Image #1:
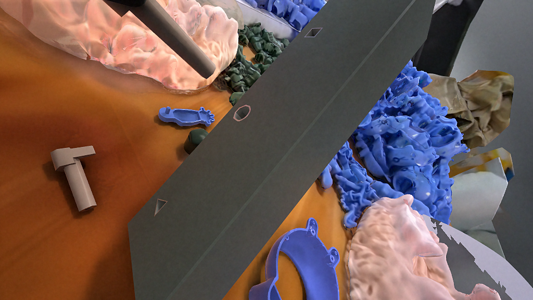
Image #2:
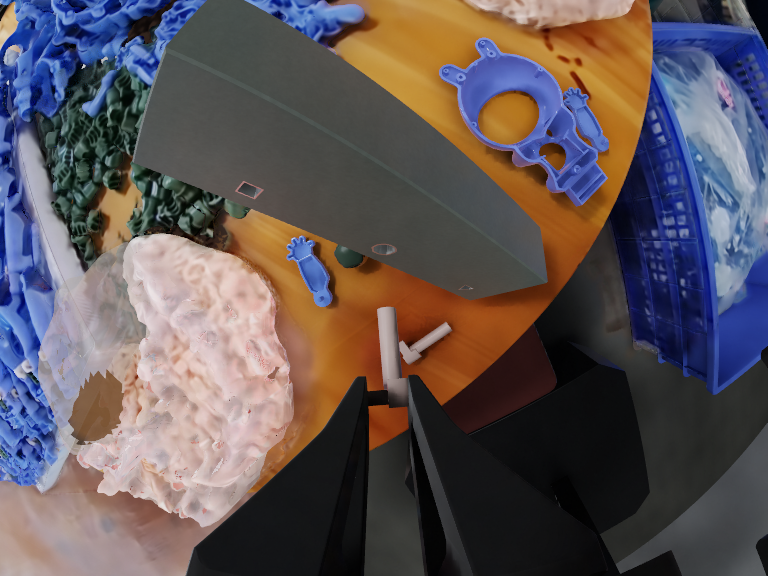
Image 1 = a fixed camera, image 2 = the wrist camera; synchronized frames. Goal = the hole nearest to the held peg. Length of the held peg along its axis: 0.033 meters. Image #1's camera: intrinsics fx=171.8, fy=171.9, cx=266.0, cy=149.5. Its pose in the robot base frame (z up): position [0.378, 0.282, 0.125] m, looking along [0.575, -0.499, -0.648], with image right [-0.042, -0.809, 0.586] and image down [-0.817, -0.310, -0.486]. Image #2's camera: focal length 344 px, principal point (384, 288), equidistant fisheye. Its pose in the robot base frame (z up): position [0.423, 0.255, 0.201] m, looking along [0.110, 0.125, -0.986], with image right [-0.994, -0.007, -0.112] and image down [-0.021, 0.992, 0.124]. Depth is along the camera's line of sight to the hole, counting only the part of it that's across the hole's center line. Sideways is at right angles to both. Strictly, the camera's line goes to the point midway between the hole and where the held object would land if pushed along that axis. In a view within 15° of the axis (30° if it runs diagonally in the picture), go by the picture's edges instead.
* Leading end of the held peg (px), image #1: (209, 71)
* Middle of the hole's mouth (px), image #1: (241, 112)
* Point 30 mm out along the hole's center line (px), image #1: (190, 53)
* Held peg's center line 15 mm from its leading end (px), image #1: (169, 31)
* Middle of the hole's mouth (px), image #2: (384, 249)
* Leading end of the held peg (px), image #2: (386, 309)
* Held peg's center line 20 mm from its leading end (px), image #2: (391, 368)
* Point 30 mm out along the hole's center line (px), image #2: (379, 330)
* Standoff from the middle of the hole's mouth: 23.1 mm
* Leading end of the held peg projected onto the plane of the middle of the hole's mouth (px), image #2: (389, 247)
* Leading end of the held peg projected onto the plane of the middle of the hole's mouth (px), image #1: (245, 114)

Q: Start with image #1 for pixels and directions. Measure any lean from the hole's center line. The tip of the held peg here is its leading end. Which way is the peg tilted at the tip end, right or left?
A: Right

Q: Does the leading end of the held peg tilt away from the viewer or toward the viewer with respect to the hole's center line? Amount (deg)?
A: 6 degrees away

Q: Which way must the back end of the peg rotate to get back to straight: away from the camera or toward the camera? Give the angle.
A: Away from the camera, 6°

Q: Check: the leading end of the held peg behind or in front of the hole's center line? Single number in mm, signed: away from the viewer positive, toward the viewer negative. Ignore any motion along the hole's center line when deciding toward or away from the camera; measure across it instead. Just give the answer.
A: -2.9

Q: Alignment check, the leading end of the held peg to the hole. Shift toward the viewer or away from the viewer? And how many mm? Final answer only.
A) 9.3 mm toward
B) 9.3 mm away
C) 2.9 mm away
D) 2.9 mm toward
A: C

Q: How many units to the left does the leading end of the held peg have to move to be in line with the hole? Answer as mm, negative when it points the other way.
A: +0.8

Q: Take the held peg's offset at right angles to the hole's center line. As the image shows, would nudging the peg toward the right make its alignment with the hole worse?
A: Yes

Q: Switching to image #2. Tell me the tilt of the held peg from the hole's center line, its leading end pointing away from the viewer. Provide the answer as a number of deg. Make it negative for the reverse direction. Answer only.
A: -1
